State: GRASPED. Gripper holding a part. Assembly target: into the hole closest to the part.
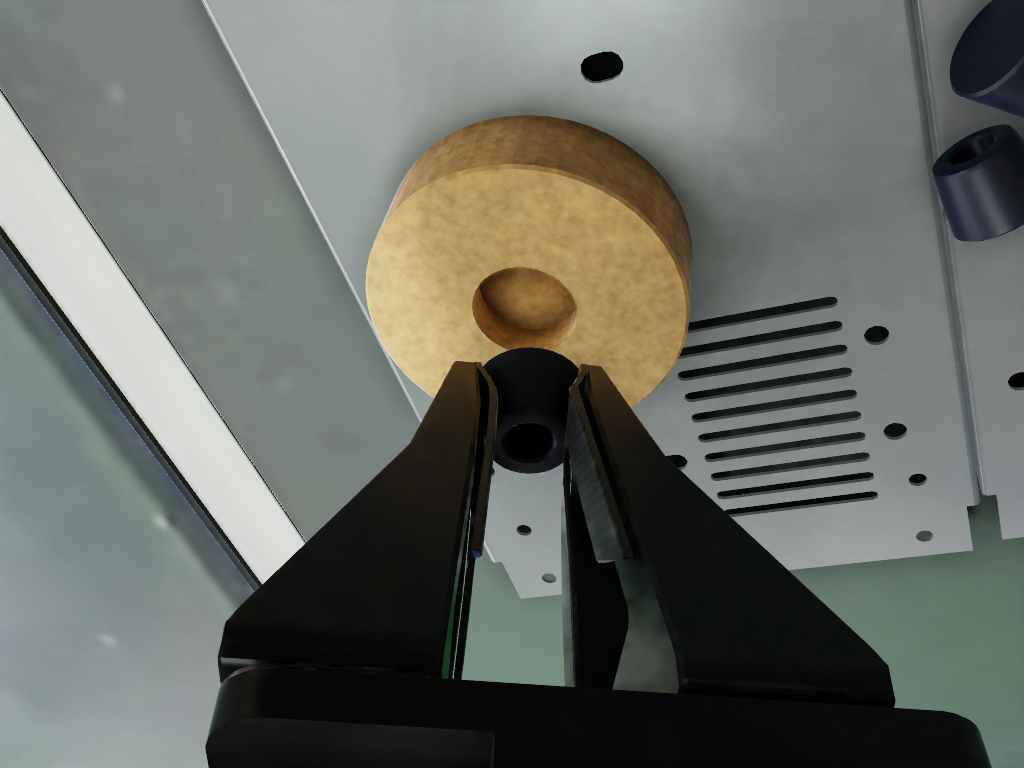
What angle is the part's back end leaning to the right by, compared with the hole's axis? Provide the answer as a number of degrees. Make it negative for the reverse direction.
+7.1
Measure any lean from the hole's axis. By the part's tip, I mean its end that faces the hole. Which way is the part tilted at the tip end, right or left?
Left
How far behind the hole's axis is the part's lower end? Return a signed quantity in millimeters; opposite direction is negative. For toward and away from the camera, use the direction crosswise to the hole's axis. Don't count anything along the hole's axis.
-5.7
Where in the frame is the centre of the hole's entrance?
[524, 311]
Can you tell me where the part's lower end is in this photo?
[530, 389]
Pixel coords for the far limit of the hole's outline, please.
[515, 351]
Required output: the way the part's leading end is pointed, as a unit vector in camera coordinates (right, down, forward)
[0.03, -0.65, 0.76]
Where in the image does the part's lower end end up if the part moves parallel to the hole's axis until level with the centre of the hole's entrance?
[551, 291]
